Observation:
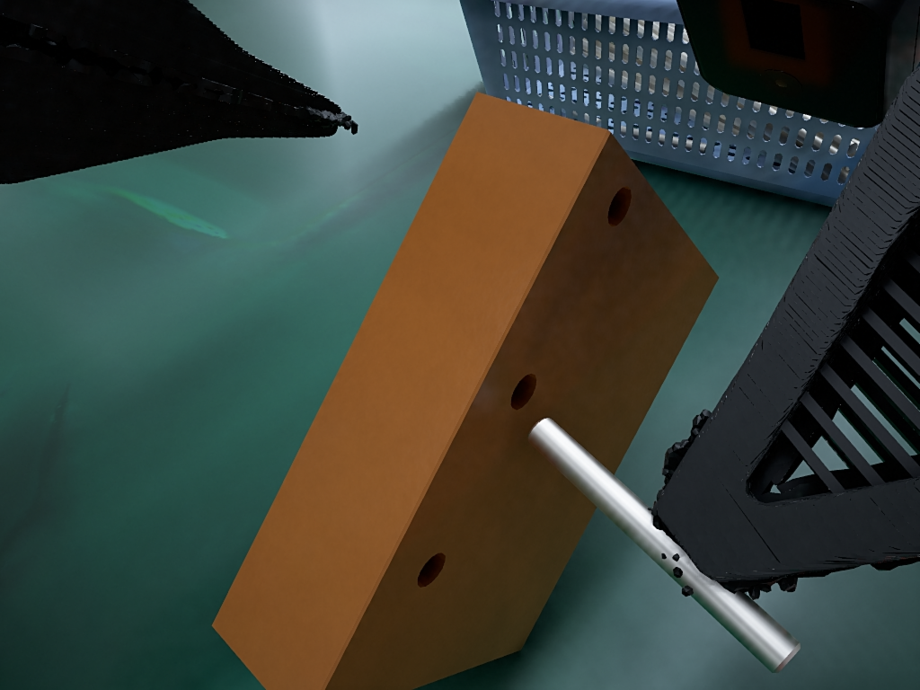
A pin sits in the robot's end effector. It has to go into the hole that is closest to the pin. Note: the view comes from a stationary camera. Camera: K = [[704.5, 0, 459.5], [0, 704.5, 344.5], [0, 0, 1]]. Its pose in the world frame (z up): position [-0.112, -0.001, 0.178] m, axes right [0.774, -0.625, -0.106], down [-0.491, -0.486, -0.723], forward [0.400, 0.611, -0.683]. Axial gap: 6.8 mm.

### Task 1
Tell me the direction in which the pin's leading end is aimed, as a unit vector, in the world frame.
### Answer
[0.01, 0.99, 0.11]

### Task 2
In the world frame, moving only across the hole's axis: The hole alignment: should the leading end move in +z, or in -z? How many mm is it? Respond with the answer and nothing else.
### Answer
+z, 2.2 mm

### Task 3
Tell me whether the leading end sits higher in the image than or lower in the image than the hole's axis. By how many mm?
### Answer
lower, 4.8 mm

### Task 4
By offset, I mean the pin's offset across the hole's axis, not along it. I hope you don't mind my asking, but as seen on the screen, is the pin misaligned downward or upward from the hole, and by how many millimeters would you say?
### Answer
Downward, 4.8 mm

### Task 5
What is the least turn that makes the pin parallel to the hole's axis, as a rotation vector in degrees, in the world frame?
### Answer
[-6, -1, 9]

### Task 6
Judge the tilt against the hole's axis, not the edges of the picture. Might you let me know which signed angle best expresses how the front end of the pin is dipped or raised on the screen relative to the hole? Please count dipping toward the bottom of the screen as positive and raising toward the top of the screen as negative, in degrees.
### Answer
-11°

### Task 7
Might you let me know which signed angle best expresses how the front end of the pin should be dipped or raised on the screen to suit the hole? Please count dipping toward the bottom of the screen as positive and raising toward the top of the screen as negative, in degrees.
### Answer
+11°

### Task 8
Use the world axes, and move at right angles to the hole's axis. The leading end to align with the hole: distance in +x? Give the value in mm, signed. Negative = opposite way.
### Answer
+4.2
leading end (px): (537, 428)
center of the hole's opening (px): (523, 391)
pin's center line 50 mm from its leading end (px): (760, 634)
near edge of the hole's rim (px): (515, 386)
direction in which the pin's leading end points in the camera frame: [-0.62, -0.57, 0.54]
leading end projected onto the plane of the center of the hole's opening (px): (510, 412)
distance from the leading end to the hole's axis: 4.8 mm
